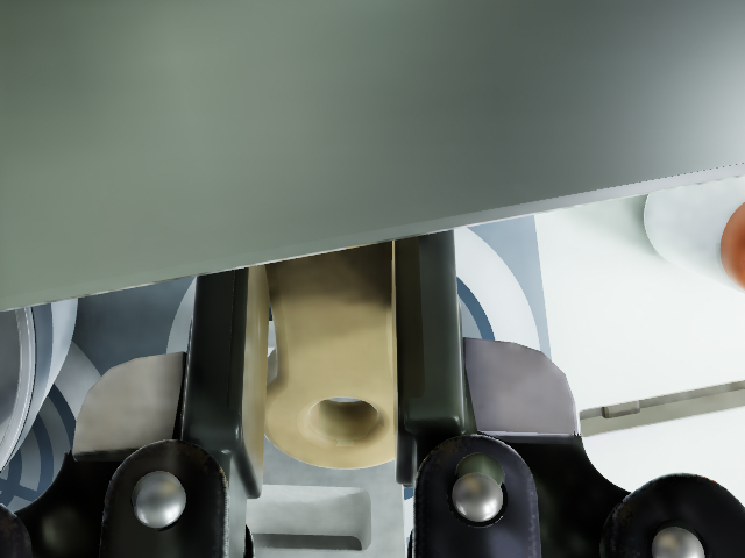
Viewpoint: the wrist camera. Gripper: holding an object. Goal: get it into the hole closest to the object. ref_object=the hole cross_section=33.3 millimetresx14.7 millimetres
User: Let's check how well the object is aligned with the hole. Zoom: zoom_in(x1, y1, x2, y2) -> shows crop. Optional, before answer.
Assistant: zoom_in(120, 168, 510, 558)
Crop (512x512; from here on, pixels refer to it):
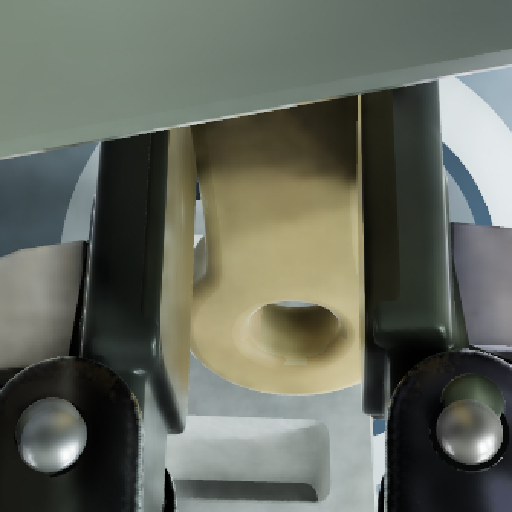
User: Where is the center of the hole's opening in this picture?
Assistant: (224, 456)
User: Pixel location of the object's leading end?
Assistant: (299, 370)
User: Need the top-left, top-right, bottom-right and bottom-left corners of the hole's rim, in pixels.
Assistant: (122, 412), (329, 420), (331, 502), (112, 496)
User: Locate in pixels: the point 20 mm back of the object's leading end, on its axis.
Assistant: (292, 275)
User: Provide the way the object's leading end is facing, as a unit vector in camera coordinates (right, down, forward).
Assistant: [0.03, 0.72, 0.69]
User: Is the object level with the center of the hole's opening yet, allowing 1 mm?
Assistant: No
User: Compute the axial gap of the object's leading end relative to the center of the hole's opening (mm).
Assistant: 31
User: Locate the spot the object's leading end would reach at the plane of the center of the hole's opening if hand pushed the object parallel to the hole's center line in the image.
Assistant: (282, 489)
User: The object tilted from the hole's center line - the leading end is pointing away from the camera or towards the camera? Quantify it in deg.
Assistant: 1 degree away
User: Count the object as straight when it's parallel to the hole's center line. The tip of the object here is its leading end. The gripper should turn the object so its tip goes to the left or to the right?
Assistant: So the tip goes to the left.
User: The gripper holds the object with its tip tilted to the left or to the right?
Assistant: The tip is tilted to the right.
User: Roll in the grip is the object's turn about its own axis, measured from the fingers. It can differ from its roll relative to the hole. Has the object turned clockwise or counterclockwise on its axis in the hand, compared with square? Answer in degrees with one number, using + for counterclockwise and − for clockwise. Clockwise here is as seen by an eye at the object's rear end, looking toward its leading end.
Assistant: -1
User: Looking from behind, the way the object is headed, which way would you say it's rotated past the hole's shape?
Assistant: Clockwise.
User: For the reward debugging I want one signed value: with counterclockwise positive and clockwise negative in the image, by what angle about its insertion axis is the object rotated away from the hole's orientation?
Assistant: -2°
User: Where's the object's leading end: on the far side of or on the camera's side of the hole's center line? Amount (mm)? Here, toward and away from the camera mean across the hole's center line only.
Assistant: 5 mm to the camera's side
